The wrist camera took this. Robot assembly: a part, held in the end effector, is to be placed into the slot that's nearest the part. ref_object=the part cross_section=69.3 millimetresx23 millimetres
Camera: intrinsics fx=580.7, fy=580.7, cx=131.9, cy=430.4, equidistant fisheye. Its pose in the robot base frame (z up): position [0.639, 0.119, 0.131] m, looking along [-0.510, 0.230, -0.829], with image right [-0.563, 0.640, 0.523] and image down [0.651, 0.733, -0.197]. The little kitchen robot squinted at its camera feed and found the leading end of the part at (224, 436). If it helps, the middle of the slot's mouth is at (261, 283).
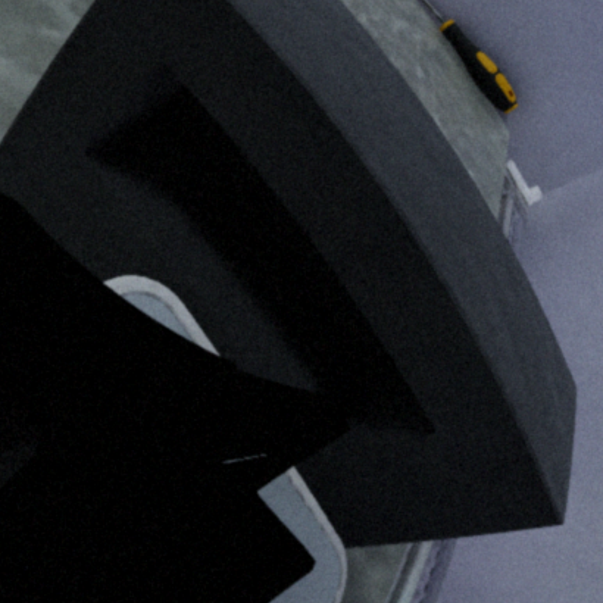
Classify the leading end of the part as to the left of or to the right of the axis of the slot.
right
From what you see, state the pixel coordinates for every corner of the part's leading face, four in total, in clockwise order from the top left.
(75, 303), (164, 272), (352, 554), (259, 537)
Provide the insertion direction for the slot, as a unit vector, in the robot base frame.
[-1.00, 0.00, 0.00]
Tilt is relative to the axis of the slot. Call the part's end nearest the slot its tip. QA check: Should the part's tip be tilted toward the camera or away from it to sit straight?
The tip should be tilted 7° away from the camera.
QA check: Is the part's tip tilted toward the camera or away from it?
The tip is tilted 7° toward the camera.
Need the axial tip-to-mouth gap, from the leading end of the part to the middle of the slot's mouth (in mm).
15 mm
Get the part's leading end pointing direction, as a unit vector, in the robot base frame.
[-0.99, -0.06, 0.11]
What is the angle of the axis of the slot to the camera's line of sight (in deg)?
40°
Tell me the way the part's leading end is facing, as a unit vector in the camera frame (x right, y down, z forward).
[0.58, -0.71, 0.40]
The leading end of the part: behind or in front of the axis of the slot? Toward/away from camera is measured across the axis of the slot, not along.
behind
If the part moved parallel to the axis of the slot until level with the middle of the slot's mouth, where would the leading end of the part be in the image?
(265, 379)
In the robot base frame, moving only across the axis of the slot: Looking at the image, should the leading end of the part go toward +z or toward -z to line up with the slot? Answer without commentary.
+z
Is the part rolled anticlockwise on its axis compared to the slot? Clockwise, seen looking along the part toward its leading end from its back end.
no
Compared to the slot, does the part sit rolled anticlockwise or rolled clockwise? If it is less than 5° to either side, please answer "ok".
clockwise
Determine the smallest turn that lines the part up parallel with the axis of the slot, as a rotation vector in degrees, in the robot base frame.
[0, -6, -4]
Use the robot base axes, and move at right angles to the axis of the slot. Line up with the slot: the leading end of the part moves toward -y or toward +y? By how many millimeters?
-y, 16 mm
